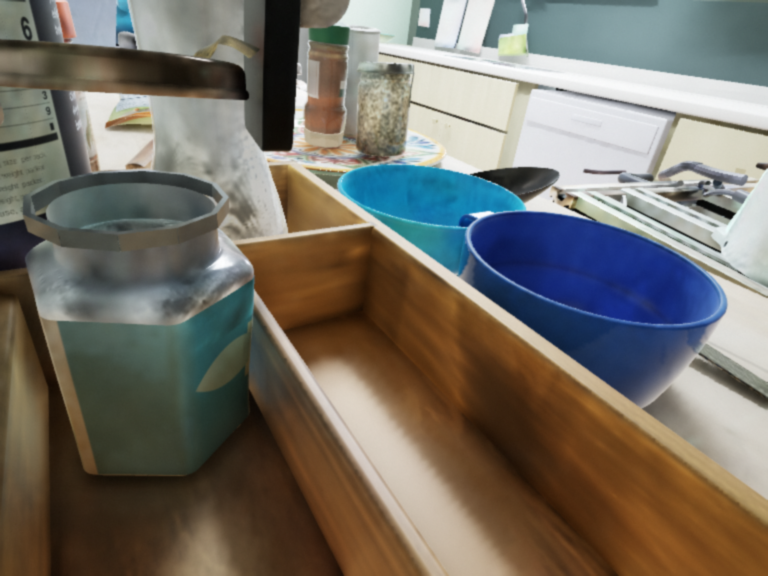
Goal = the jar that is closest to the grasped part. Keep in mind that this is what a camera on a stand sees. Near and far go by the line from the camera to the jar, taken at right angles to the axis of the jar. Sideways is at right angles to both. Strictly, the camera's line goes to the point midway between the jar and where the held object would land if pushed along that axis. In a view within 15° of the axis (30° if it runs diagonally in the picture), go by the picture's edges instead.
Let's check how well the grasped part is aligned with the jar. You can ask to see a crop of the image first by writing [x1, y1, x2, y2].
[0, 0, 460, 460]
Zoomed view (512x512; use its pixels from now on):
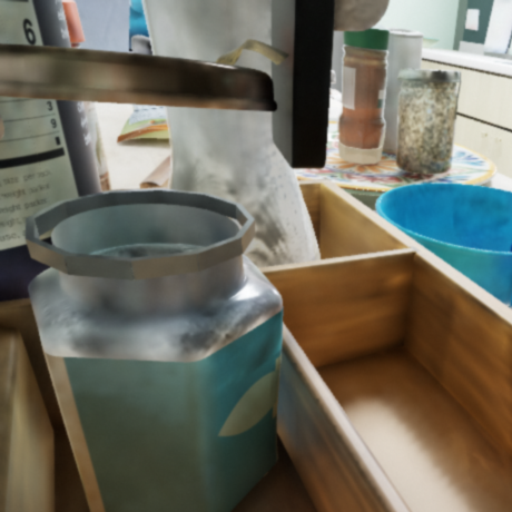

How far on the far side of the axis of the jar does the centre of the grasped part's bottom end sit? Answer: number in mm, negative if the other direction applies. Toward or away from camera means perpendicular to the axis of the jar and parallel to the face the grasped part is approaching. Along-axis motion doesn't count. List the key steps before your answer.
Bottom at [139, 103], jar at [147, 218]
Gap along the axis ≈ 24.4 mm
Pushed straight on, it lands at [158, 226]
Its miss has a component of 8.2 px nearer to the camera
Scale that way ≈ 1.64 px/mm
Offset = 8.2 / 1.64 = 5.0 mm
Answer: -5.0

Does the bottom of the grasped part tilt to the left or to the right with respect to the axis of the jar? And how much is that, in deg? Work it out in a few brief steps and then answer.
Bottom at [139, 103]
10 mm back along its center line: [130, 43]
If it were straight, that would be at [130, 43]
The difference has a component of 1.0 px to the right
At about 6.38 px/mm, that's 1.0 / 6.38 = 0.2 mm
Its back end leans asin(0.2 / 10) = 1° that way, so its bottom points to the left
Answer: 1 degree left

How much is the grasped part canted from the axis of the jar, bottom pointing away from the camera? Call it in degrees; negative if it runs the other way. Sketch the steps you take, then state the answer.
If it were straight, the grasped part would be seen about 81° from end-on
It's seen about 90° from end-on
Its back end leans 90 - 81 = 9° further from the camera, so its bottom points nearer to the camera
Answer: -9

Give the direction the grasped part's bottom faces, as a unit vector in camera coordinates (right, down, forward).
[-0.06, 0.93, 0.37]
